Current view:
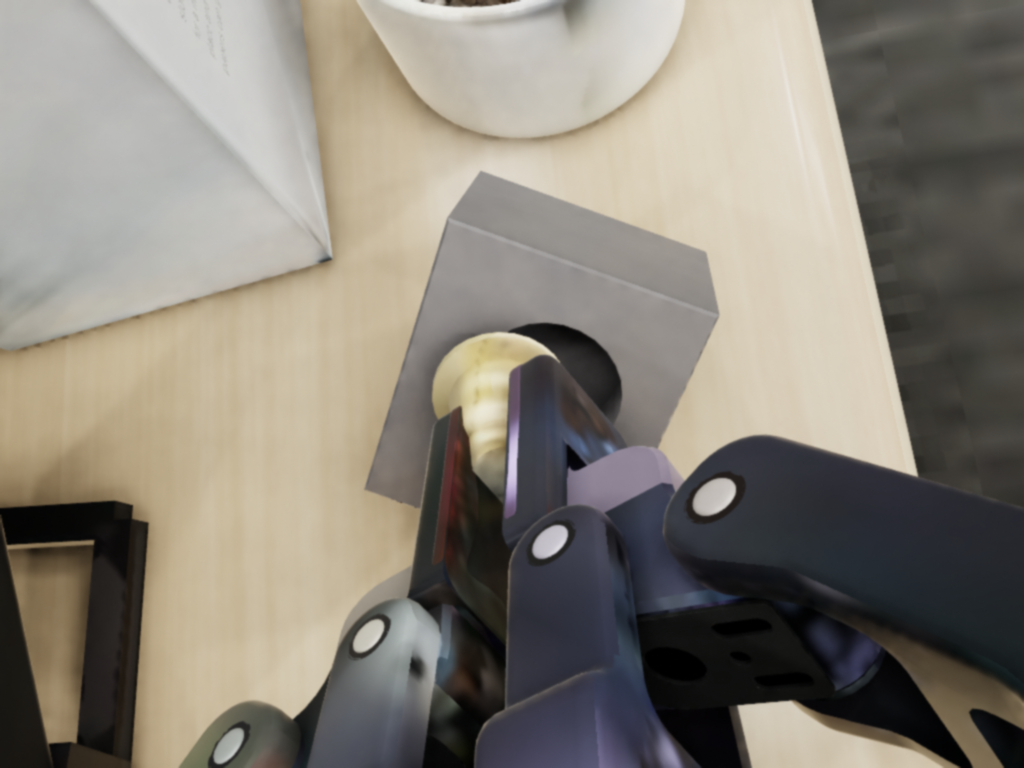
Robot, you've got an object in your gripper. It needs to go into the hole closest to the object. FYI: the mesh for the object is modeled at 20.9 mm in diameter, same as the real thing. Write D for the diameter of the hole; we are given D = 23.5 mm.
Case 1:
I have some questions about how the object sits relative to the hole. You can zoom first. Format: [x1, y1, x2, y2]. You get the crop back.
[360, 190, 750, 580]
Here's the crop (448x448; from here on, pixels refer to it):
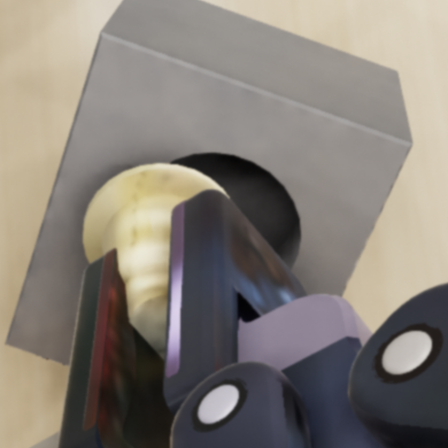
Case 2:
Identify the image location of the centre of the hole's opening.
(214, 233)
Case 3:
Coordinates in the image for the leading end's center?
(161, 232)
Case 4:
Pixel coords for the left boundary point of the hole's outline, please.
(130, 211)
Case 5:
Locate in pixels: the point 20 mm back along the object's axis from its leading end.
(160, 321)
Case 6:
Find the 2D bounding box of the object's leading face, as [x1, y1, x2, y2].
[83, 163, 239, 297]
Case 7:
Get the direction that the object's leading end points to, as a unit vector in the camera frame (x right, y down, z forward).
[-0.01, -0.51, 0.86]
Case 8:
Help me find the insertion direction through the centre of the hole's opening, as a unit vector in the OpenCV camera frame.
[0.12, -0.42, 0.90]
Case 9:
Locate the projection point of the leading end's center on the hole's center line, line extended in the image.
(211, 243)
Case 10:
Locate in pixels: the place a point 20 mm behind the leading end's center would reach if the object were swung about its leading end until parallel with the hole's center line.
(138, 305)
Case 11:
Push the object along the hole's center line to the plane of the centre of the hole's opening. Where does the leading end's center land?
(164, 222)
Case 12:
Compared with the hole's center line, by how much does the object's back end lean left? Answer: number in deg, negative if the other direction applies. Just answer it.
-9
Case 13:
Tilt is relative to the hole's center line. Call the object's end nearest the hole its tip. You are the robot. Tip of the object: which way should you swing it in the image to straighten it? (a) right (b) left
a
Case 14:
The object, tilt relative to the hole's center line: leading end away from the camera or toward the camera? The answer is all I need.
toward
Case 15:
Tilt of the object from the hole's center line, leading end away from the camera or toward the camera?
toward
